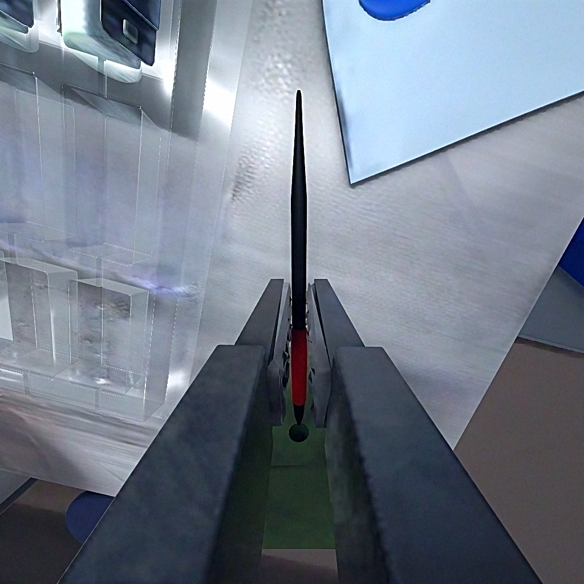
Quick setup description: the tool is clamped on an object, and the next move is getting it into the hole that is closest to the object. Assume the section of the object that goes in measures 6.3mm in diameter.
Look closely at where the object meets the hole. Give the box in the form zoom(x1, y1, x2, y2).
zoom(250, 360, 350, 460)
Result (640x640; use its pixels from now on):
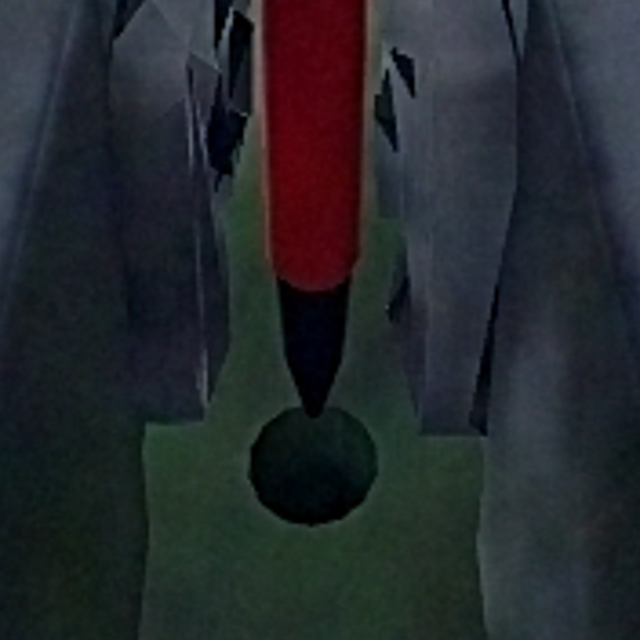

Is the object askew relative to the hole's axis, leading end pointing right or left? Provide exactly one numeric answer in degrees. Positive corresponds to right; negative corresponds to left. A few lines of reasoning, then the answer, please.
Leading end at (313, 409)
20 mm back along its center line: (314, 152)
If it were straight, that would be at (289, 153)
The difference has a component of 24.6 px right
At about 16.32 px/mm, that's 24.6 / 16.32 = 1.5 mm
Its tail end leans asin(1.5 / 20) = 4° that way, so its leading end points left
So: -4

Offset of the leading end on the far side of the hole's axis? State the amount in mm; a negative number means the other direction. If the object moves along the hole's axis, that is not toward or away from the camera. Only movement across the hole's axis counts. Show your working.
Leading end at (313, 409), hole at (312, 461)
Gap along the axis ≈ 1.6 mm
Pushed straight in, it lands at (315, 429)
Its miss has a component of 31.6 px away from the camera
Scale that way ≈ 14.38 px/mm
Offset = 31.6 / 14.38 = 2.2 mm
So: +2.2

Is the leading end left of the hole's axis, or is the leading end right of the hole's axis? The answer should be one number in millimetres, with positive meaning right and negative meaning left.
+0.4
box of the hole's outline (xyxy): [249, 403, 376, 526]
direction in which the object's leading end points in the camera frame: [0.01, 0.96, 0.26]
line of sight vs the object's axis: 41°
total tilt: 4°
